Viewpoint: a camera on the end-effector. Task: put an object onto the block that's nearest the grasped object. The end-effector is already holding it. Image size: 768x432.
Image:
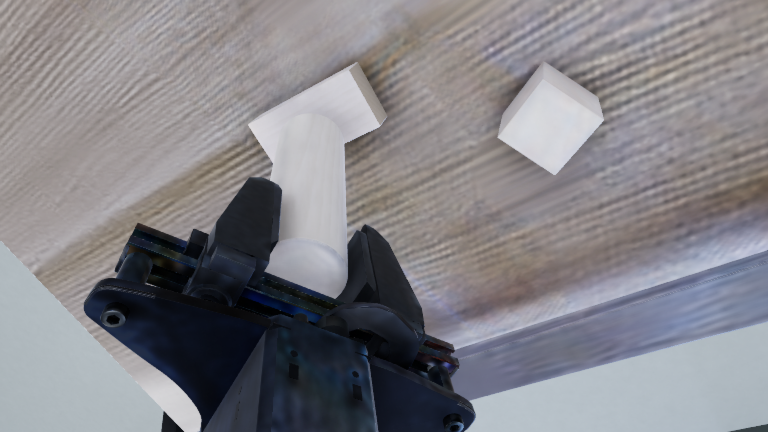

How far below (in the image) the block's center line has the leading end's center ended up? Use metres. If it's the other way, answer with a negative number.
0.0030
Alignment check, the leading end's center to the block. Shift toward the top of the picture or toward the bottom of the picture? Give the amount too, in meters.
0.0030 m up
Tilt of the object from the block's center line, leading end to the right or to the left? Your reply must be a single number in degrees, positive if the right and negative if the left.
-18
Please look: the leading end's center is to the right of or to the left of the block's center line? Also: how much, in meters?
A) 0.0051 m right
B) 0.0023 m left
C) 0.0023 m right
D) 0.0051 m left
A
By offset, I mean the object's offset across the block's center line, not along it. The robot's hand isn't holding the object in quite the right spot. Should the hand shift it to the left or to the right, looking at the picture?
It should shift it to the left.
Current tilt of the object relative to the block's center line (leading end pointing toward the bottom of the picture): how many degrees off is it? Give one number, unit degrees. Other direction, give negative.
-5
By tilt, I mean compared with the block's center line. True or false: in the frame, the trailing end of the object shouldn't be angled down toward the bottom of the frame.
True
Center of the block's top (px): (311, 125)
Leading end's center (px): (311, 143)
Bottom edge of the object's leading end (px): (313, 172)
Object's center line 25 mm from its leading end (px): (309, 171)
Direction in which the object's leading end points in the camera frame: [-0.07, -0.56, 0.82]
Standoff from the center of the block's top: 0.0145 m
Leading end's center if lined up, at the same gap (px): (300, 136)
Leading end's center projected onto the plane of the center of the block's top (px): (322, 132)
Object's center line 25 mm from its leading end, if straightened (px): (289, 166)
